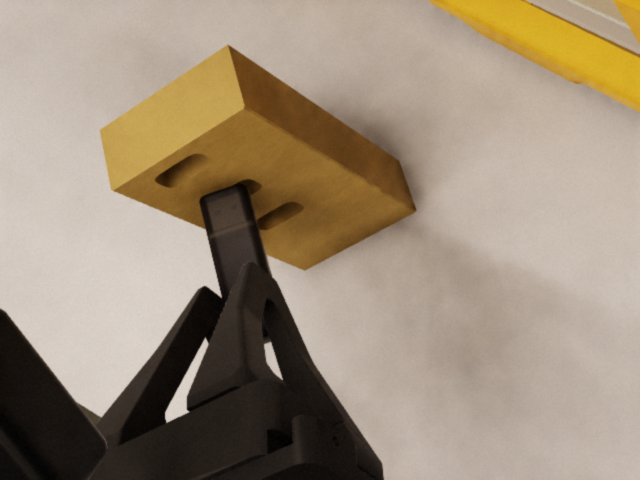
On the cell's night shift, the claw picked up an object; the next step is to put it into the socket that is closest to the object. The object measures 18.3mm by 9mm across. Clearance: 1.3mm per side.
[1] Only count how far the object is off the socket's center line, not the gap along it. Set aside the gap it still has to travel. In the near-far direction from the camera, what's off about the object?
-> It's too near the camera.
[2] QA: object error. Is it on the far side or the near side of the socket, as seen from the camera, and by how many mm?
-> Near side, 5.2 mm
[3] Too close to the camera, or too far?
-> Too close.
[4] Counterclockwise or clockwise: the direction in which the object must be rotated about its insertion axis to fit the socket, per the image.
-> counterclockwise
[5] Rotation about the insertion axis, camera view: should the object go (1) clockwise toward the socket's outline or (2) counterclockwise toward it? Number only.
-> 2
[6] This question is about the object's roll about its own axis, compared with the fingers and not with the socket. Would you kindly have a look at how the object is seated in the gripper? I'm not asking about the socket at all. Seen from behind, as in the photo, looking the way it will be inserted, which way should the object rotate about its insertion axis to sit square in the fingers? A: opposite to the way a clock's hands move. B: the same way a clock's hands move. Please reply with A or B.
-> A
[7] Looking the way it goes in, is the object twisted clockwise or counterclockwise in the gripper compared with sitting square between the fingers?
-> It's twisted clockwise in the gripper.
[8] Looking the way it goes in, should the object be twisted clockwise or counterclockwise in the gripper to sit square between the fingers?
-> It should be twisted counterclockwise in the gripper.
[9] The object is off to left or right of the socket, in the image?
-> Left
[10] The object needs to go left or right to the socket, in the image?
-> Right
